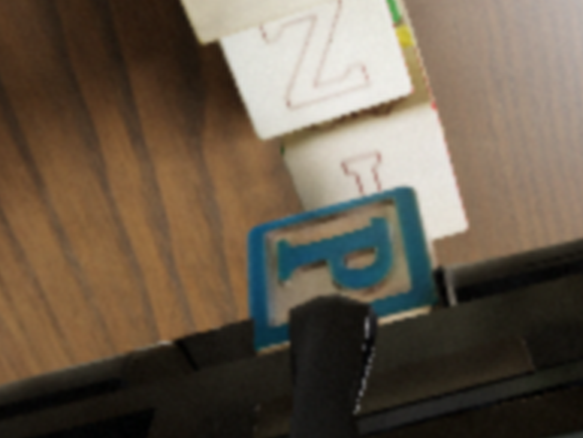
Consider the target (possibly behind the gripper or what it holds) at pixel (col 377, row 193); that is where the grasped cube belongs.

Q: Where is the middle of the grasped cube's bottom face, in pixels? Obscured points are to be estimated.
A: (352, 265)
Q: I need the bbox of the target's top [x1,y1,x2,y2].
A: [279, 106, 470, 273]
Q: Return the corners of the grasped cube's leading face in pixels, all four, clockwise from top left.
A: (246, 226), (412, 181), (449, 301), (298, 340)
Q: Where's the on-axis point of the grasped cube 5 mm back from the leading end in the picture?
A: (354, 285)
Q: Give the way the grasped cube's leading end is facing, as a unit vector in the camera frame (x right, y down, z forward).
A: [-0.07, -0.63, 0.77]
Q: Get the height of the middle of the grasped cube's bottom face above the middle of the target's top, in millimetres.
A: 19.7 mm
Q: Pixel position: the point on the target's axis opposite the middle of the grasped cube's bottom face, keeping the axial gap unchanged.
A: (388, 250)
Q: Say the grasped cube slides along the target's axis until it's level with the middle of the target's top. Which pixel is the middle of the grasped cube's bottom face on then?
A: (344, 207)
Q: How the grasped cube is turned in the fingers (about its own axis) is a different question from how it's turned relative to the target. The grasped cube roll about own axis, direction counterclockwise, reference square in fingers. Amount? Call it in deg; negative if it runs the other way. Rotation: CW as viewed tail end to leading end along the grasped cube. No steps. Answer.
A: +2
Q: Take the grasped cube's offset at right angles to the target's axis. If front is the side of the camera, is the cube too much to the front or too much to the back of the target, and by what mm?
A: Too much to the back, 1.9 mm.
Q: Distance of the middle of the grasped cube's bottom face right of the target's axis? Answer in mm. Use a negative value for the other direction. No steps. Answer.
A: -6.8
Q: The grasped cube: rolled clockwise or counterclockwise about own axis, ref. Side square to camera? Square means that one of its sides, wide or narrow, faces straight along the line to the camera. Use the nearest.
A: counterclockwise
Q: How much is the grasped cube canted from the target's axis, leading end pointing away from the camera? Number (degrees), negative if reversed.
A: -8
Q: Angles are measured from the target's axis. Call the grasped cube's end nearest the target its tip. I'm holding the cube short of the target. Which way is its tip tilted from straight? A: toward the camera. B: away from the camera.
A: A
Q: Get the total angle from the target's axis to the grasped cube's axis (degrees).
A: 8°
